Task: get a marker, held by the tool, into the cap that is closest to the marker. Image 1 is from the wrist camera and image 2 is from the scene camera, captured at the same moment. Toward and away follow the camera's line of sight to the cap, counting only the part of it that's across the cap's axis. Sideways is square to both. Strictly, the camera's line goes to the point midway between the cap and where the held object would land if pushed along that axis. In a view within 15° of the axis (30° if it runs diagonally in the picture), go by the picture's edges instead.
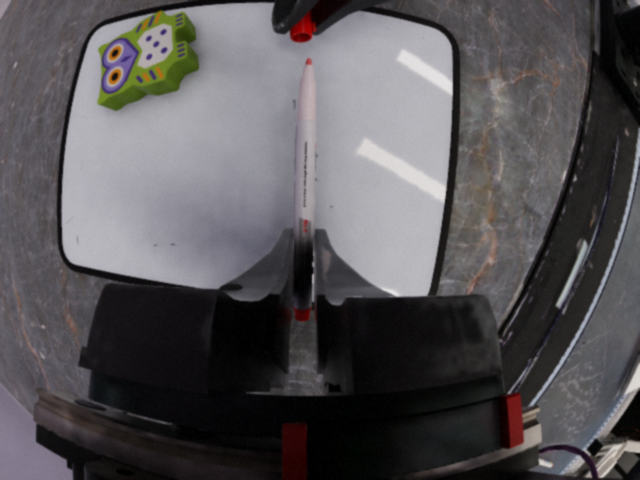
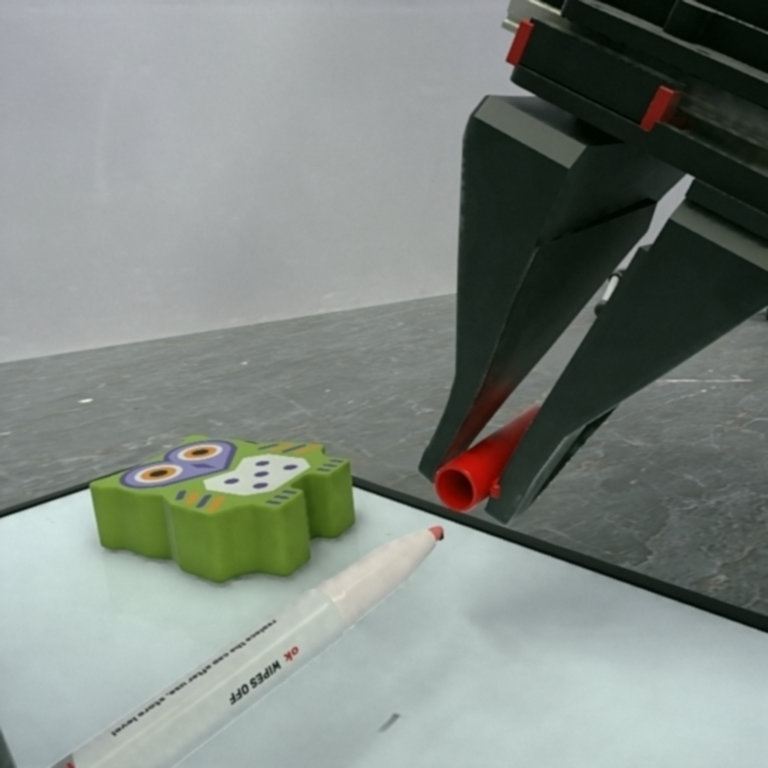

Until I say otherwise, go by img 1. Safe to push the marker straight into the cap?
No. Tilt the marker's tail end 6.2 degrees right and 4.0 degrees to the near side, pivoting on its leading end. Move the marker 2.9 mm left and 4.0 mm to the near side. Then slide it straight in.
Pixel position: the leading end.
[309, 58]
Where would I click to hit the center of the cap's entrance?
[301, 37]
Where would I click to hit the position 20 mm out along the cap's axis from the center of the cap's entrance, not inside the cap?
[304, 73]
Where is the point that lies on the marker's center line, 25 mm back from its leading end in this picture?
[307, 106]
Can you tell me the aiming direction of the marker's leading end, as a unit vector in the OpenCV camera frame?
[0.03, -0.97, -0.25]
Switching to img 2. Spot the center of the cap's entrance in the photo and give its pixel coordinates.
[455, 488]
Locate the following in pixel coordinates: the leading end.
[442, 529]
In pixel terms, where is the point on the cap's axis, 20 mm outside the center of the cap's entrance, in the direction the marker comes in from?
[399, 528]
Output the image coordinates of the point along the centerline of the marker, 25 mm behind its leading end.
[355, 592]
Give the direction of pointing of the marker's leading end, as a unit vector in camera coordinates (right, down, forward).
[0.67, -0.33, 0.67]
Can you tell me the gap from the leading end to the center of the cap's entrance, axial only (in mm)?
10.2
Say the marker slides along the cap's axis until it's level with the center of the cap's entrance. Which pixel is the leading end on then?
[468, 508]
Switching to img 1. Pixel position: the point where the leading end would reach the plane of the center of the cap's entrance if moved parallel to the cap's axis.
[307, 41]
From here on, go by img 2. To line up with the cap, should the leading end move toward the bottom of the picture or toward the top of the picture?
up
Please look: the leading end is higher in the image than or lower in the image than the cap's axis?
lower
